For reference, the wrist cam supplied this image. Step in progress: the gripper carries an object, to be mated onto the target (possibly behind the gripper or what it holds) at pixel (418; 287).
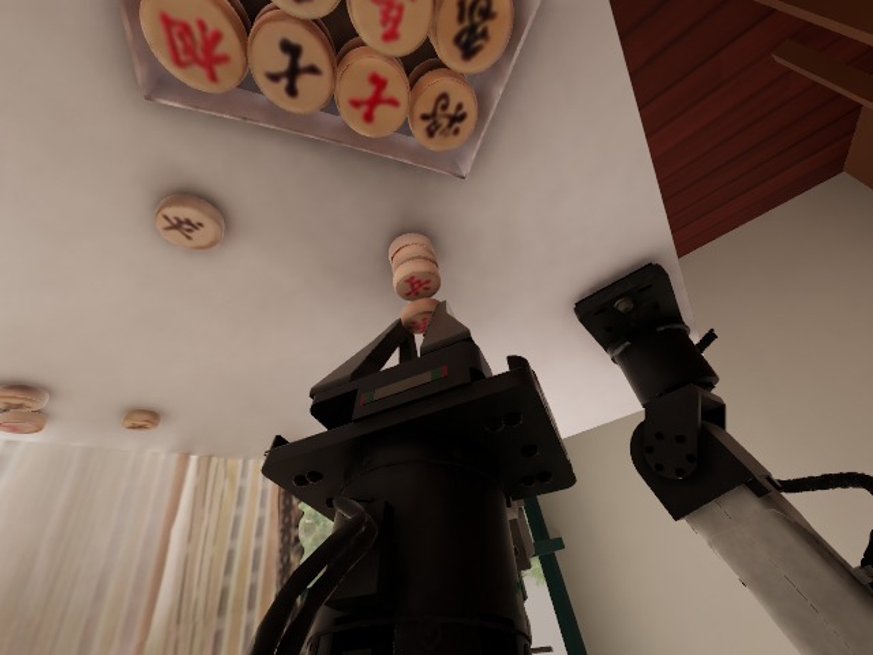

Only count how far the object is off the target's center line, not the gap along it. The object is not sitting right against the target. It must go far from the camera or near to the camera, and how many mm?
Near to the camera, by 17.1 mm.
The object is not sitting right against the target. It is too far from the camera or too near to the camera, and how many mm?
Too far from the camera, by 17.1 mm.
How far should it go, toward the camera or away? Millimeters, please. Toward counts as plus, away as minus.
+17.1 mm
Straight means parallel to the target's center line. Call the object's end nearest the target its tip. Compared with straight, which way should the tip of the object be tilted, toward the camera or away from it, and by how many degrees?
Away from the camera, 5.2°
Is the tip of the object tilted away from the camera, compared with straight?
No
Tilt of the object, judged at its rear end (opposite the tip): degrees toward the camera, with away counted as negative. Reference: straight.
-5.2°
